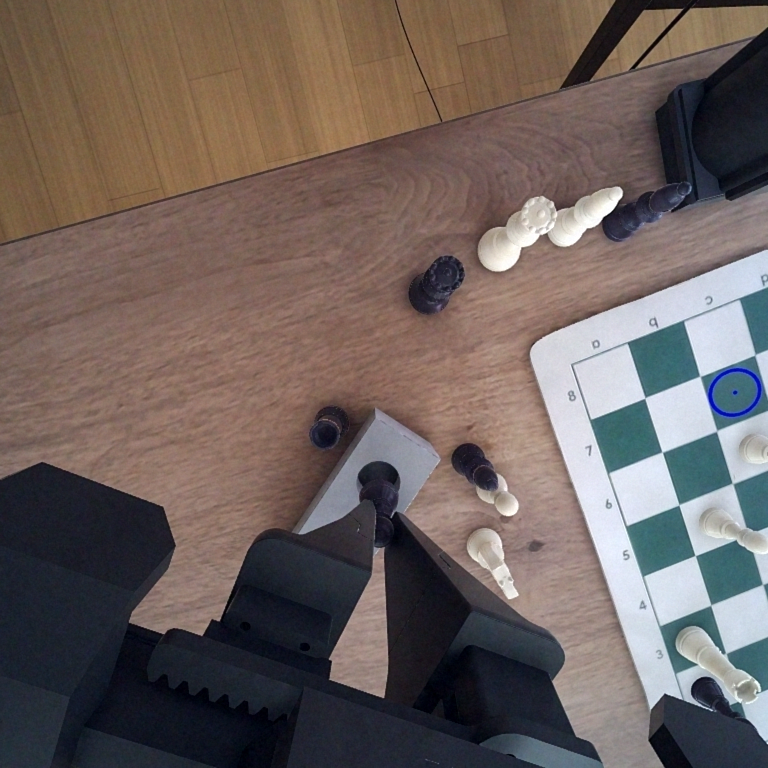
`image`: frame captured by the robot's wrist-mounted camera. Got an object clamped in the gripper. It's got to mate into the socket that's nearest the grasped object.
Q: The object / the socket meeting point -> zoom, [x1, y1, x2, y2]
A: [300, 440, 430, 570]
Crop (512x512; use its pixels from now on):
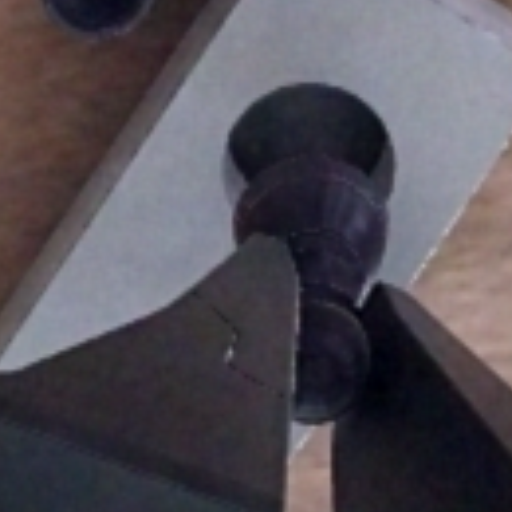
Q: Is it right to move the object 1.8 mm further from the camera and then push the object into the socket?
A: No. That move goes the wrong way. Swing the object's back end 9 deg nearer to the camera, pivoting on its leading end. Move the object 1.8 mm nearer to the camera. Then slide it straight in.
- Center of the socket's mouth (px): (308, 168)
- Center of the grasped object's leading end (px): (311, 226)
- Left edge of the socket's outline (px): (221, 173)
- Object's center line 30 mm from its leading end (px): (313, 390)
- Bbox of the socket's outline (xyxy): [221, 82, 395, 252]
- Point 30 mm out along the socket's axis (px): (314, 266)
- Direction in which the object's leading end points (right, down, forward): [-0.02, -0.24, 0.97]
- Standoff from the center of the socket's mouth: 15.0 mm
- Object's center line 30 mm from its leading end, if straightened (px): (317, 347)
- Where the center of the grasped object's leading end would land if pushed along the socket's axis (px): (308, 180)
